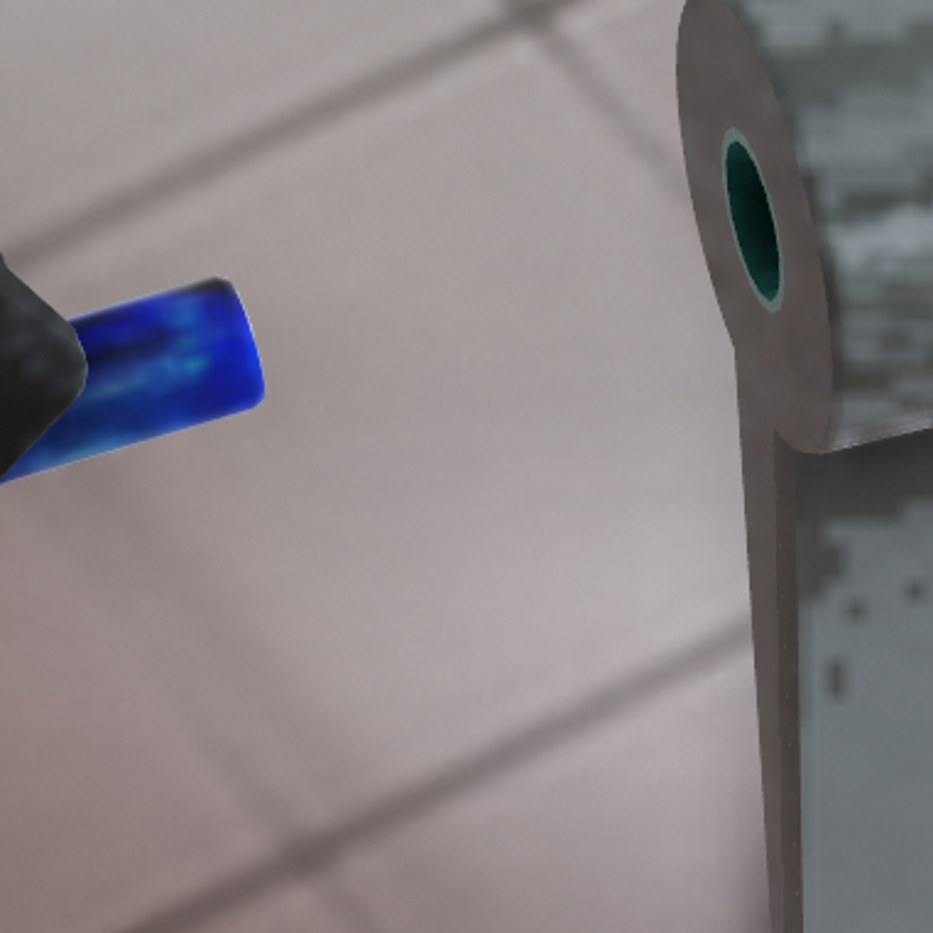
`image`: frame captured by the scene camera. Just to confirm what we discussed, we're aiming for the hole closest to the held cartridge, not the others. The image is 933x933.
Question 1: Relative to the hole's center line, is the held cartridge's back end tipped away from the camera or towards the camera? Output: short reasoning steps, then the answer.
If it were straight, the held cartridge would be seen about 79° from end-on
It's seen about 84° from end-on
Its back end leans 84 - 79 = 5° away from the camera, so its leading end points towards the camera
Answer: Away
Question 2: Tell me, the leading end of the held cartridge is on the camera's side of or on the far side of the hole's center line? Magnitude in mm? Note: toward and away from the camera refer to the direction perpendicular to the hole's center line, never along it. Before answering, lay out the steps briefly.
Leading end at x=248, y=337, hole at x=752, y=220
Gap along the axis ≈ 30.5 mm
Pushed straight in, it lands at x=790, y=209
Its miss has a component of 39.5 px towards the camera
Scale that way ≈ 4.43 px/mm
Offset = 39.5 / 4.43 = 8.9 mm
Answer: Camera's side, 8.9 mm
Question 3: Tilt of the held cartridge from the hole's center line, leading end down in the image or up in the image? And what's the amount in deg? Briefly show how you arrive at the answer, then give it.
Leading end at x=248, y=337
10 mm back along its center line: x=68, y=391
If it were straight, that would be at x=67, y=380
The difference has a component of 11.0 px down in the image
At about 18.91 px/mm, that's 11.0 / 18.91 = 0.6 mm
Its back end leans asin(0.6 / 10) = 3° that way, so its leading end points up in the image
Answer: Up, 3°
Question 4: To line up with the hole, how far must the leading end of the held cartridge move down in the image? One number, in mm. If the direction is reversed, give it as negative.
0.1
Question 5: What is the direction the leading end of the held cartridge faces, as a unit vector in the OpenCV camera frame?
[0.94, -0.29, 0.16]
